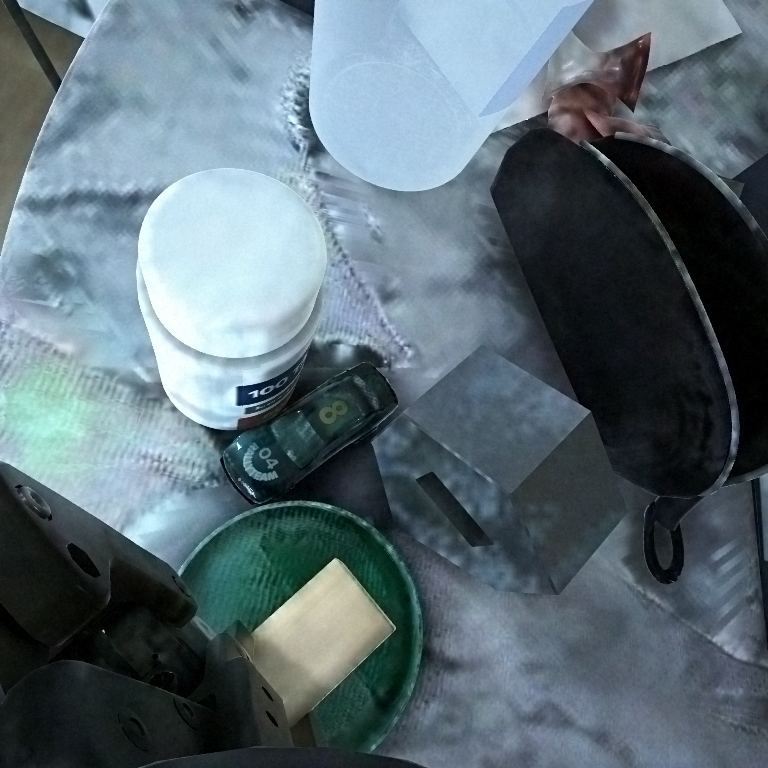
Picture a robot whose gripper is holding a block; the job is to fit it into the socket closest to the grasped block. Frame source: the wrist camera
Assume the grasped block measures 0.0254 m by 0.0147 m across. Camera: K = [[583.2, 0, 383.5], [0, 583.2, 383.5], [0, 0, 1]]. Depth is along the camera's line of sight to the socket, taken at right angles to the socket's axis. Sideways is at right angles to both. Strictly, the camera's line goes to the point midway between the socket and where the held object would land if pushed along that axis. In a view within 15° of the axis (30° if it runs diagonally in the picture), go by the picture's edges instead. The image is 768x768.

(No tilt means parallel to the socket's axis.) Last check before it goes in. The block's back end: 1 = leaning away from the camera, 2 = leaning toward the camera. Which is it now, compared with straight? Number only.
1
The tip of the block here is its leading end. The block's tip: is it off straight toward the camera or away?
Toward, by 11.0°.
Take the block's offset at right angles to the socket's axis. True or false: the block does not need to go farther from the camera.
True
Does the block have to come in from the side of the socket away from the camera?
Yes
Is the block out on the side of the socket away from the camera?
Yes
